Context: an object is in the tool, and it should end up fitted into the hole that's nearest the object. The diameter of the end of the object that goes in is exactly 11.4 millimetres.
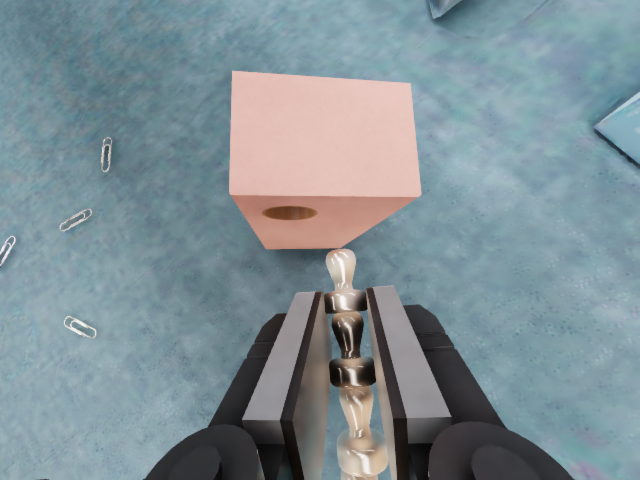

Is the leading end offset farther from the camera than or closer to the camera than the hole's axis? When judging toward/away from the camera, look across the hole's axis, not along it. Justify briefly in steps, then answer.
Leading end at (339, 250), hole at (289, 213)
Gap along the axis ≈ 12.6 mm
Pushed straight in, it lands at (337, 206)
Its miss has a component of 5.8 px closer to the camera
Scale that way ≈ 0.92 px/mm
Offset = 5.8 / 0.92 = 6.3 mm
=> Closer
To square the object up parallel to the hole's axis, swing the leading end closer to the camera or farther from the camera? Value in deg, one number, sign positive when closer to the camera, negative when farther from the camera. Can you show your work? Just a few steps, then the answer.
Leading end at (339, 250)
50 mm back along its center line: (362, 465)
If it were straight, that would be at (348, 451)
The difference has a component of 16.3 px closer to the camera
At about 2.95 px/mm, that's 16.3 / 2.95 = 5.5 mm
Its back end leans asin(5.5 / 50) = 6° that way, so its leading end points farther from the camera
=> 6
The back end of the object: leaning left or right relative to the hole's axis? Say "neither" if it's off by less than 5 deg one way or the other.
neither
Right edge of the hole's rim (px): (315, 213)
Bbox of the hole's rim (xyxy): [264, 206, 315, 219]
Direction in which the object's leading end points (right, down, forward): [-0.08, -0.96, 0.27]
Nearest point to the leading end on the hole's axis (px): (290, 254)
